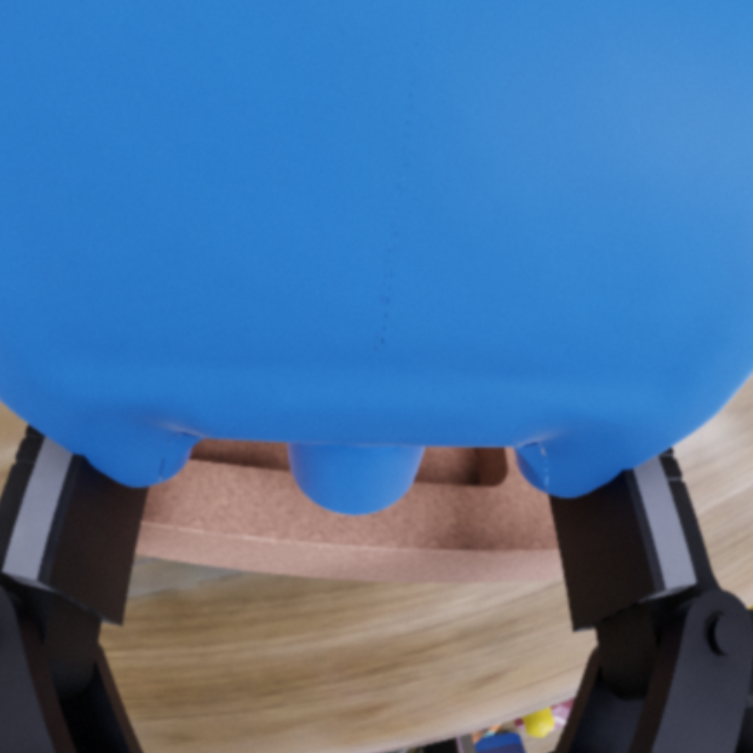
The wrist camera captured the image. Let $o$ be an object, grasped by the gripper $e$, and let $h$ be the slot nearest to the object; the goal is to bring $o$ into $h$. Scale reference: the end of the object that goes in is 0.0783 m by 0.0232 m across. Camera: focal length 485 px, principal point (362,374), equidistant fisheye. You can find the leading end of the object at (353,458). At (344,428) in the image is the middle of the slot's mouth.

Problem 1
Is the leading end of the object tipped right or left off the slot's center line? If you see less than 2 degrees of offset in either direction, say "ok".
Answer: Right
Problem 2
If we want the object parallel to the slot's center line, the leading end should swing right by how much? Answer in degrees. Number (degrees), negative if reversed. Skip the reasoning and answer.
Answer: -5
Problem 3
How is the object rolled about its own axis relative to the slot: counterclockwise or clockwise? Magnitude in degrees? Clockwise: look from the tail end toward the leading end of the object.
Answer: Counterclockwise, 1 degree
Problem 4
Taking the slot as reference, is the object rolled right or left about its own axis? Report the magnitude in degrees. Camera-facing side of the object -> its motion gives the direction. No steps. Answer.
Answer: Right, 1 degree
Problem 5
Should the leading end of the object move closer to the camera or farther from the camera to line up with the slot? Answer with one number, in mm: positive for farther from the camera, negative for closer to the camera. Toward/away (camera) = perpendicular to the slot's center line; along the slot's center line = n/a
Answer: 25
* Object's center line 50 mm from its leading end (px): (390,126)
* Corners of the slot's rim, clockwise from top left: (187,368), (496,402), (511,487), (162,456)
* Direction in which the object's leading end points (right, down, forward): [-0.07, 0.64, 0.77]
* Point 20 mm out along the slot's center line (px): (357,375)
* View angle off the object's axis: 30 degrees
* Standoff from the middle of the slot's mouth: 31 mm
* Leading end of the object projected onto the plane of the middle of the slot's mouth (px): (331,531)
